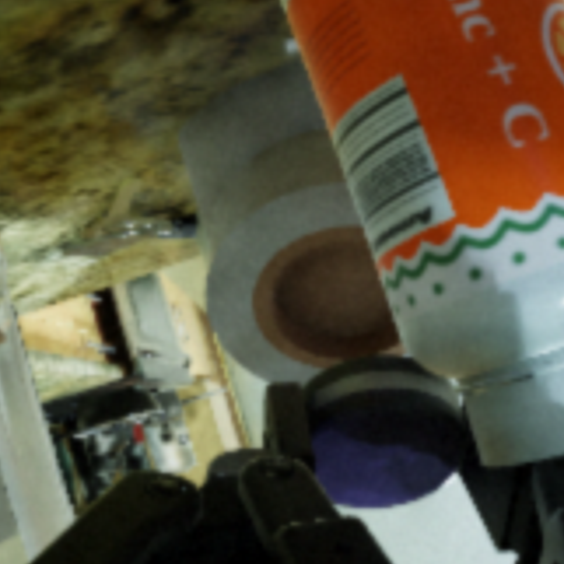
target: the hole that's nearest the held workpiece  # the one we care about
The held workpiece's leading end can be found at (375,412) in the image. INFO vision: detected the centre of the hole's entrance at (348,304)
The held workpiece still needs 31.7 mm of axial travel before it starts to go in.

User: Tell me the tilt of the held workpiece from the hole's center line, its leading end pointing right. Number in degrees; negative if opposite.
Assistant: -1

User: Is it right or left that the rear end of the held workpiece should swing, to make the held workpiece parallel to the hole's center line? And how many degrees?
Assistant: left, 1 degree
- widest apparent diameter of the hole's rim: 158 px
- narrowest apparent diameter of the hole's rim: 117 px
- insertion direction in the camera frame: [0.03, -0.70, 0.72]
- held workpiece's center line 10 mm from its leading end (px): (379,446)
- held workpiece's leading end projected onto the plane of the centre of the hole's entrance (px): (364,319)
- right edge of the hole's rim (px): (427,295)

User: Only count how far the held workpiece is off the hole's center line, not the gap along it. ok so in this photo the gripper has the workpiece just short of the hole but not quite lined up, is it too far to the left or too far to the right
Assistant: too far to the right

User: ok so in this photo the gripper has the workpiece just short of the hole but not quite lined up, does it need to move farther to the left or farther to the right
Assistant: farther to the left
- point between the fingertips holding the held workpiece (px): (378,420)
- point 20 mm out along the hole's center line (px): (354,360)
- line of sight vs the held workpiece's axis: 51 degrees

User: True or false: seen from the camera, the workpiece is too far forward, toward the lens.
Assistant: False

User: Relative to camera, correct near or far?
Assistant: Near
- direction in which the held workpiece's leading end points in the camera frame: [0.02, -0.70, 0.71]
